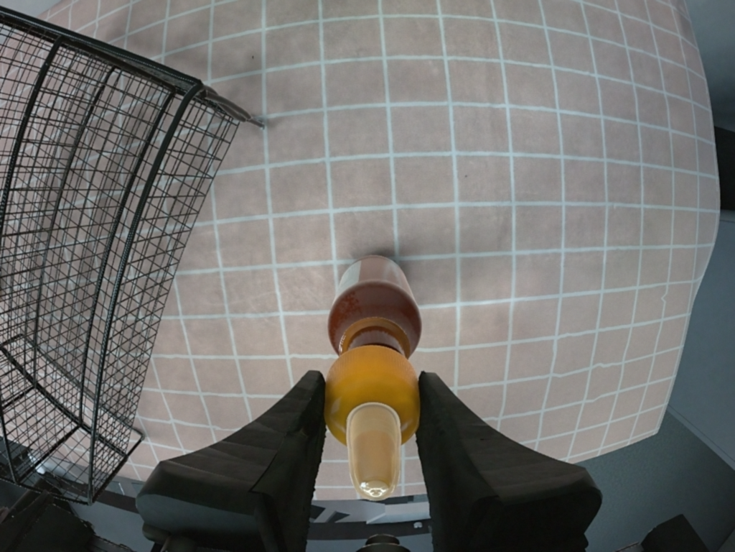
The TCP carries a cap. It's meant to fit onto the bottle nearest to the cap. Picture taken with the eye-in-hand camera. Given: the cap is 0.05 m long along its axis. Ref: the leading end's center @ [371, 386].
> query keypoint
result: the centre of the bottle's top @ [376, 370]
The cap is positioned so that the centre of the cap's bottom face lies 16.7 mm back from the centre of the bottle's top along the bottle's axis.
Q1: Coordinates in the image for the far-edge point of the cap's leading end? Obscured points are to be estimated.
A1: [372, 423]
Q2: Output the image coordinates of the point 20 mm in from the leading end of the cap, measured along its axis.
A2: [371, 419]
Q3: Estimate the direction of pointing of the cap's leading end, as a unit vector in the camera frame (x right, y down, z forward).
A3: [0.01, -0.21, 0.98]
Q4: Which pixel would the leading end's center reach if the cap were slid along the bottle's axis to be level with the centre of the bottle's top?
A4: [371, 364]
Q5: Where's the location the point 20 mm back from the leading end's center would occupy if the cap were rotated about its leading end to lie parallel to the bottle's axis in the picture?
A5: [372, 420]
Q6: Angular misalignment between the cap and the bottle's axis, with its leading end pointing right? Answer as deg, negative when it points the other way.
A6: 0
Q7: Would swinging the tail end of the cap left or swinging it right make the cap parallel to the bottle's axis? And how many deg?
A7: 0 degrees
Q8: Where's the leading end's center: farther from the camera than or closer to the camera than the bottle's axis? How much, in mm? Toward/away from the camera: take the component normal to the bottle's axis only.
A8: 2.8 mm closer
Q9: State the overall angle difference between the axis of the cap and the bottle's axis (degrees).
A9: 1
